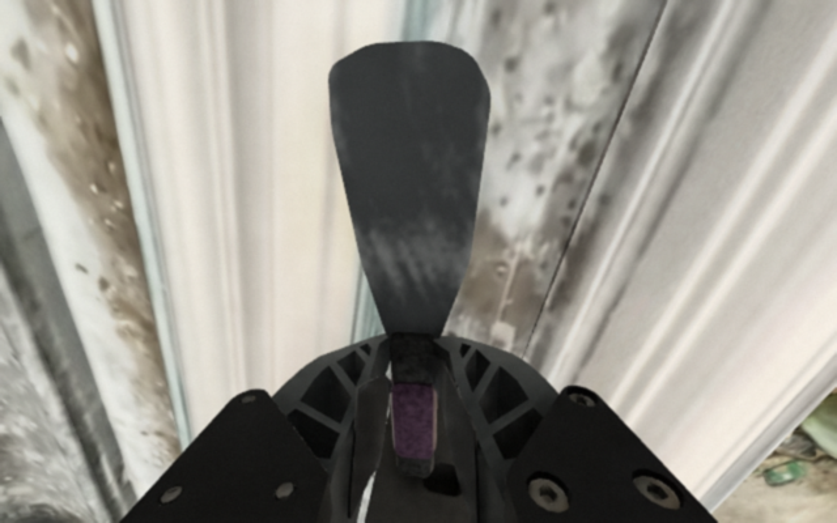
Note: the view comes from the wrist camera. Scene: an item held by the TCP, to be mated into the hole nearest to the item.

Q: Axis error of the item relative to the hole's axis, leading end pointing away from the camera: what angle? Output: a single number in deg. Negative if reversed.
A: +3

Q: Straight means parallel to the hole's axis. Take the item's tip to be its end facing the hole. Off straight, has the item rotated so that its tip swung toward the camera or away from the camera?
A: Away from the camera

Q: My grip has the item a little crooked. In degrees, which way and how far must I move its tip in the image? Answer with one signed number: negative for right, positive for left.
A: 9°

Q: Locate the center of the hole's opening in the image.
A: [442, 477]

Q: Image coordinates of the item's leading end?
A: [415, 467]

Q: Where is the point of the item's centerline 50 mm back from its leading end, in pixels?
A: [414, 393]

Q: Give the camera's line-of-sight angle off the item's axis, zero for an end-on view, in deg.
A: 31°

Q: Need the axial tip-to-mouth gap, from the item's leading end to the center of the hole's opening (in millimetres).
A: 3 mm

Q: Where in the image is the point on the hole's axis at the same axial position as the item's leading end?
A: [444, 473]
